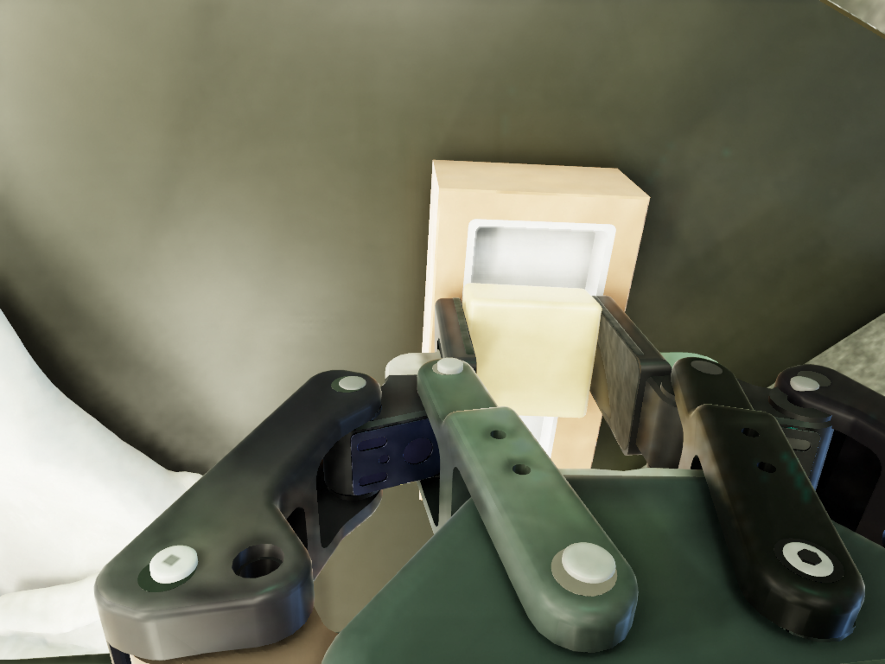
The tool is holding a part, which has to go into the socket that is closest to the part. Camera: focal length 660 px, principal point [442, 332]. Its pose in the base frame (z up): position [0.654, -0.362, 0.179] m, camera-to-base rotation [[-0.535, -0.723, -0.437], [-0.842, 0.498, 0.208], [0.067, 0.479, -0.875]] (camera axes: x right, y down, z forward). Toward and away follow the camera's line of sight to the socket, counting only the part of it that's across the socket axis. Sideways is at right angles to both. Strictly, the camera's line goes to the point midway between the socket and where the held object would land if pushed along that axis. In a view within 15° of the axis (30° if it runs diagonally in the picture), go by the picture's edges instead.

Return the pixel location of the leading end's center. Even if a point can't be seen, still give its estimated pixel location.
[519, 339]
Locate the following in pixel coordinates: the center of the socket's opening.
[534, 286]
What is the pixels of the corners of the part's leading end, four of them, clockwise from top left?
[463, 281], [586, 287], [571, 393], [455, 388]
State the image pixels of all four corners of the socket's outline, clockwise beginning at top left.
[475, 225], [608, 230], [587, 340], [465, 337]
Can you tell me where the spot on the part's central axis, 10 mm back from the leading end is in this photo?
[526, 352]
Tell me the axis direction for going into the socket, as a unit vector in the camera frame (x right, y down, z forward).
[-0.07, -0.48, 0.88]
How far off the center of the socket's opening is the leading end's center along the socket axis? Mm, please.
2.7 mm
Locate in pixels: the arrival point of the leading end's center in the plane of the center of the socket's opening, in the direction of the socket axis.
[517, 334]
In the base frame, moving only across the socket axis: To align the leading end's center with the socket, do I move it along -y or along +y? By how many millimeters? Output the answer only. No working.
10.6 mm -y
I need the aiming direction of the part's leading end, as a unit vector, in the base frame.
[-0.14, 0.08, -0.99]
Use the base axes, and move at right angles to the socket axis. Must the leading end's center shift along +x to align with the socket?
yes
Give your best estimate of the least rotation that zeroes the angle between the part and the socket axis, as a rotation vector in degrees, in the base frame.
[-4, -8, 0]
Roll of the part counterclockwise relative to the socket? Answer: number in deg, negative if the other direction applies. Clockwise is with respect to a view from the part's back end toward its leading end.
-1
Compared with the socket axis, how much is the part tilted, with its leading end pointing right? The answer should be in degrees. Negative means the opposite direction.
-3
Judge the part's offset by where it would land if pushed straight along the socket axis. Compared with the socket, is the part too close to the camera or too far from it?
Too far
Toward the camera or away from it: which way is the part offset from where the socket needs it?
Away
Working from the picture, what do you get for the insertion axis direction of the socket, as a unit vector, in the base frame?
[0.00, 0.00, -1.00]
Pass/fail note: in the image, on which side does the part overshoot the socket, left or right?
Left
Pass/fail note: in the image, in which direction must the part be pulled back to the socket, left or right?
Right
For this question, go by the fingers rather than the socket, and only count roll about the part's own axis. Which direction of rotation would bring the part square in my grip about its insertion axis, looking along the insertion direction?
Counterclockwise
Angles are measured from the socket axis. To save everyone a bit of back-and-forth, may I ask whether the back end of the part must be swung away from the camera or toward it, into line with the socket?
Away
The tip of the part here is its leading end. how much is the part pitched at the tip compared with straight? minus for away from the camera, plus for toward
-9°
